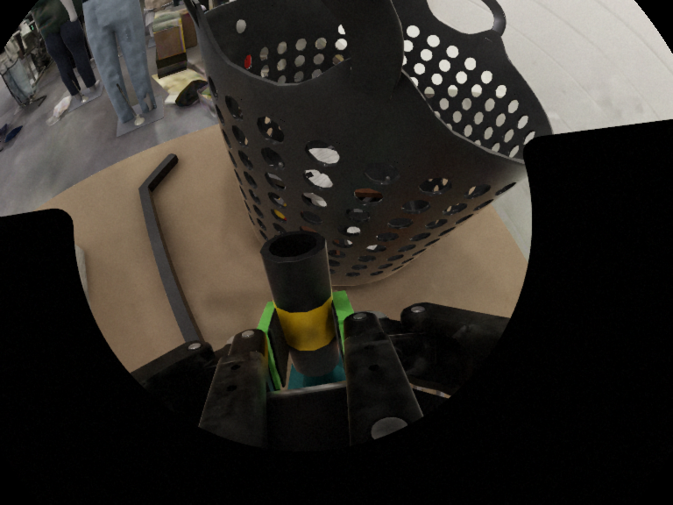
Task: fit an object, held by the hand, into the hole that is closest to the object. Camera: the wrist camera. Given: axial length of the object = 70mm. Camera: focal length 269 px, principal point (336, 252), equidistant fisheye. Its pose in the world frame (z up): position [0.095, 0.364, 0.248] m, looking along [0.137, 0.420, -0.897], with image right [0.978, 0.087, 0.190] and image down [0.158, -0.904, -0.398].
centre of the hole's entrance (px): (325, 380)
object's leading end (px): (315, 357)
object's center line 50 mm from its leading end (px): (300, 285)
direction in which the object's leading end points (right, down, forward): [0.08, 0.87, 0.49]
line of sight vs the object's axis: 39.1°
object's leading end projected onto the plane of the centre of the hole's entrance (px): (319, 377)
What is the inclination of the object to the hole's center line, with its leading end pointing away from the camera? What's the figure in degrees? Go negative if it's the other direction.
0.4
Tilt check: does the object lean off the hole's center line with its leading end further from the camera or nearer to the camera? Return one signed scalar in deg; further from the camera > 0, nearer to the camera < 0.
0.4
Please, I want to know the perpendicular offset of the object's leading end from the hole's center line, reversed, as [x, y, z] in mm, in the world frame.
[3.3, -1.5, 2.2]
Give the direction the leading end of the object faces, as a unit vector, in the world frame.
[0.29, -0.57, -0.77]
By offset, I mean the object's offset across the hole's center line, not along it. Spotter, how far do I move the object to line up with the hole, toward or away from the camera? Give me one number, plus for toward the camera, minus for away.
+3 mm
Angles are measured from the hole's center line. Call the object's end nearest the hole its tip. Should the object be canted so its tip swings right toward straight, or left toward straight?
Left
